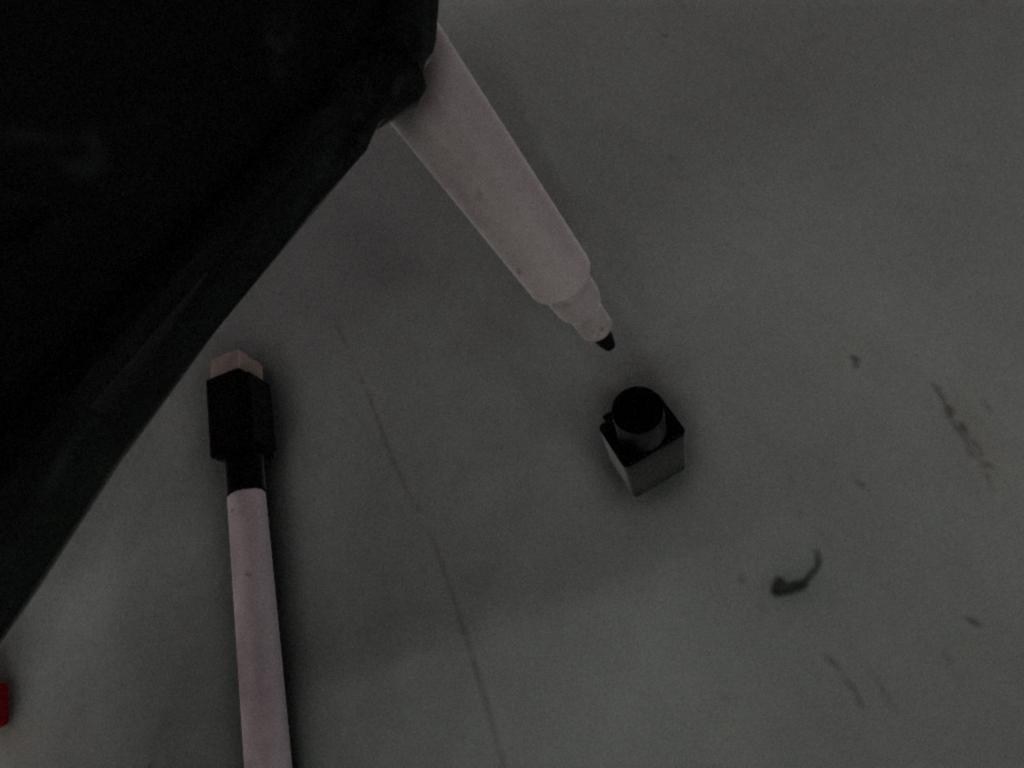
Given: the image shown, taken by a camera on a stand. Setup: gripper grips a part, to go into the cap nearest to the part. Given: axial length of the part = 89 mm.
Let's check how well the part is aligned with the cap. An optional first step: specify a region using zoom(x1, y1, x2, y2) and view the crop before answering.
zoom(500, 250, 740, 490)
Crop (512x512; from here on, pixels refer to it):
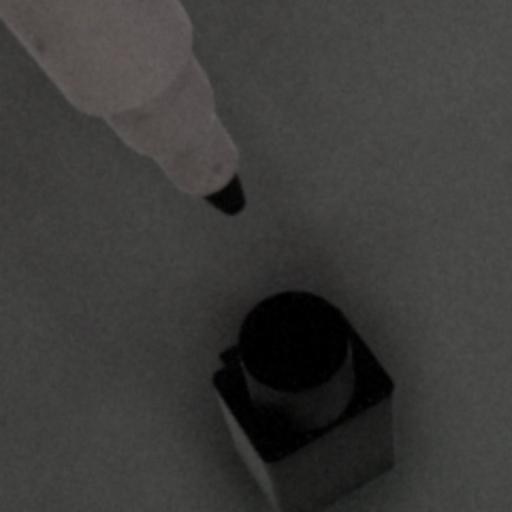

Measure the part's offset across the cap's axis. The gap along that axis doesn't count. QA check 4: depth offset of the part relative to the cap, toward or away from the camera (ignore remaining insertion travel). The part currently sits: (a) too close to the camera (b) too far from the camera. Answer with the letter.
b

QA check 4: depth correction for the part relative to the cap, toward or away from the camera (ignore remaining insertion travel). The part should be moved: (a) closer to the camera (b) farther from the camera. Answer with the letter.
a

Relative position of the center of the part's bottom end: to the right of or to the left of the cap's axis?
Left

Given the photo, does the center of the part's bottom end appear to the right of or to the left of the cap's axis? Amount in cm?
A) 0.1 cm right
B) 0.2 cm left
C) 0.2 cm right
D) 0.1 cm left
B

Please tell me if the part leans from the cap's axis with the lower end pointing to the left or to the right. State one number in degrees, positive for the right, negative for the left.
14

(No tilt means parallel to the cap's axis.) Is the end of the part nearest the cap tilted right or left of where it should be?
right

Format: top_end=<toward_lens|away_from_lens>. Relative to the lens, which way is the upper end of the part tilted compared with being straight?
top_end=away_from_lens

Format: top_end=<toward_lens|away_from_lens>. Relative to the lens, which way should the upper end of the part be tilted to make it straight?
top_end=toward_lens
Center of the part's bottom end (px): (235, 206)
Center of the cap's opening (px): (292, 340)
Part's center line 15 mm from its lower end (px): (148, 87)
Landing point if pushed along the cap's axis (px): (259, 304)
